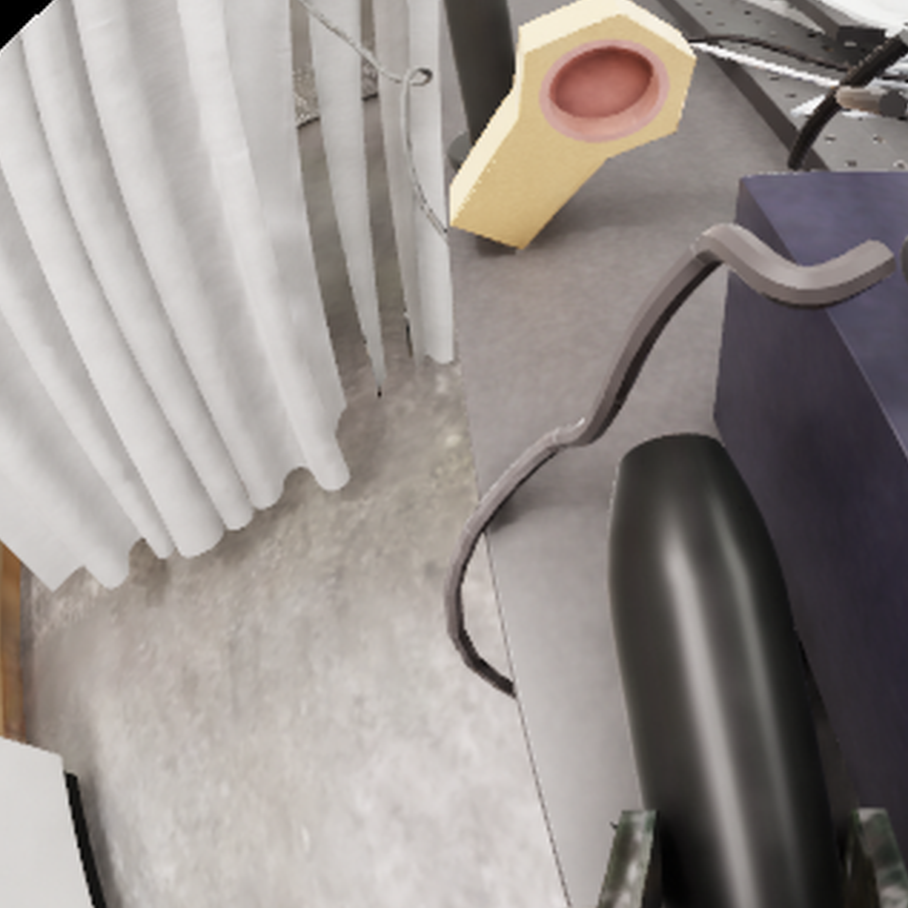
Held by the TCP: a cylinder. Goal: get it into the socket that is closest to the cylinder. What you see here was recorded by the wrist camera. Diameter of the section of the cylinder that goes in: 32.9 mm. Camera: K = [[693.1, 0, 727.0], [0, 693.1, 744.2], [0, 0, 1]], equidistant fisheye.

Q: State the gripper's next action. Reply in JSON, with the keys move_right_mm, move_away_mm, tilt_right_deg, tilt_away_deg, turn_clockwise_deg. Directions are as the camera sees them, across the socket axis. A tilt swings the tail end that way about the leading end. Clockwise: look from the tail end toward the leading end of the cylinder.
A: {"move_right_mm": 10.9, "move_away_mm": -18.5, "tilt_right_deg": 4, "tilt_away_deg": -7, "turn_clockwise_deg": 0}
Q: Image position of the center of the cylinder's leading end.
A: [670, 455]
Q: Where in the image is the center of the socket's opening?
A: [604, 92]
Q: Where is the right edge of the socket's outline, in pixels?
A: [659, 78]
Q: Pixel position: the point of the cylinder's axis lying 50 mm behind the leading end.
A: [708, 663]
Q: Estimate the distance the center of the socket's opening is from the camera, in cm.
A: 27.1 cm
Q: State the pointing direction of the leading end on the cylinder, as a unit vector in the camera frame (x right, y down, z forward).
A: [-0.18, -0.98, 0.05]
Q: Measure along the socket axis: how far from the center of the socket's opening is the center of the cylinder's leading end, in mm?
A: Can't tell exactly from this far: probably 133 to 161 mm. A closer look would settle it.
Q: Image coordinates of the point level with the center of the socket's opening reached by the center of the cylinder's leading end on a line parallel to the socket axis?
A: [586, 140]
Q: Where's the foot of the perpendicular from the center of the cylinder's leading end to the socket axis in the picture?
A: [705, 396]
